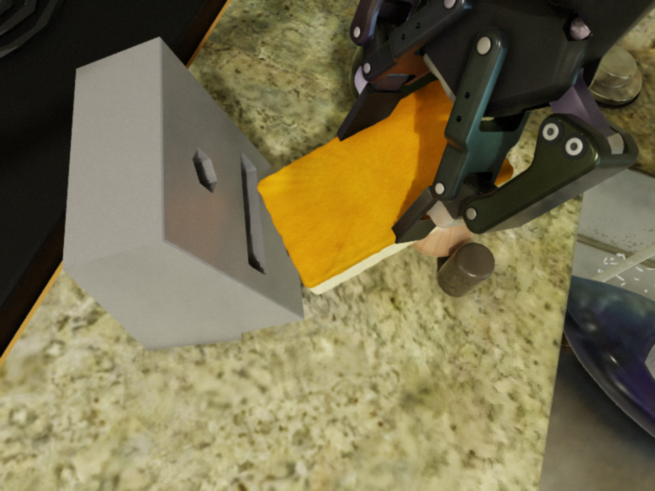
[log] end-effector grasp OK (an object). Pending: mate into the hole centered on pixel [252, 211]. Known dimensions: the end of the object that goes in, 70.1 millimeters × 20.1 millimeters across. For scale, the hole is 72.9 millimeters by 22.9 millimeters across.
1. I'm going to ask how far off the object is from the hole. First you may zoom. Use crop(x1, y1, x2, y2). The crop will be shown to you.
crop(150, 90, 490, 430)
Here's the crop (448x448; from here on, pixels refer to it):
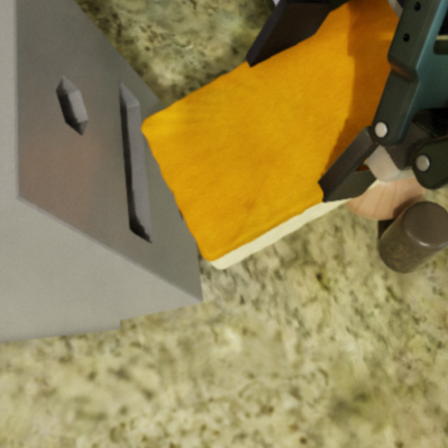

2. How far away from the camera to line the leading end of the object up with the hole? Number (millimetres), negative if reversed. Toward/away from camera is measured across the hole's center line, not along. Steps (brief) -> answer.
Leading end at (175, 196), hole at (135, 160)
Gap along the axis ≈ 19.8 mm
Pushed straight in, it lands at (130, 208)
Its miss has a component of 17.0 px closer to the camera
Scale that way ≈ 0.87 px/mm
Offset = 17.0 / 0.87 = 19.5 mm
Answer: 19.5

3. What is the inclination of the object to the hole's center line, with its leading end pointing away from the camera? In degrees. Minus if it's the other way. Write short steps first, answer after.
If it were straight, the object would be seen about 72° from end-on
It's seen about 83° from end-on
Its tail end leans 83 - 72 = 11° farther from the camera, so its leading end points closer to the camera
Answer: -11

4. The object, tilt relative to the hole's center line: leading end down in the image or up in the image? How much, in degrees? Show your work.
Leading end at (175, 196)
50 mm back along its center line: (283, 135)
If it were straight, that would be at (294, 165)
The difference has a component of 31.5 px up in the image
At about 2.56 px/mm, that's 31.5 / 2.56 = 12.3 mm
Its tail end leans asin(12.3 / 50) = 14° that way, so its leading end points down in the image
Answer: 14 deg down

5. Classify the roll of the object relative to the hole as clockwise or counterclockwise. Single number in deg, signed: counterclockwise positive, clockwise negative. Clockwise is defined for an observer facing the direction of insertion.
-1

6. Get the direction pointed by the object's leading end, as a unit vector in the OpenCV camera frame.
[-0.87, 0.49, 0.06]

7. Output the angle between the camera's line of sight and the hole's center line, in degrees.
69

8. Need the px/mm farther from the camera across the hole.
0.8
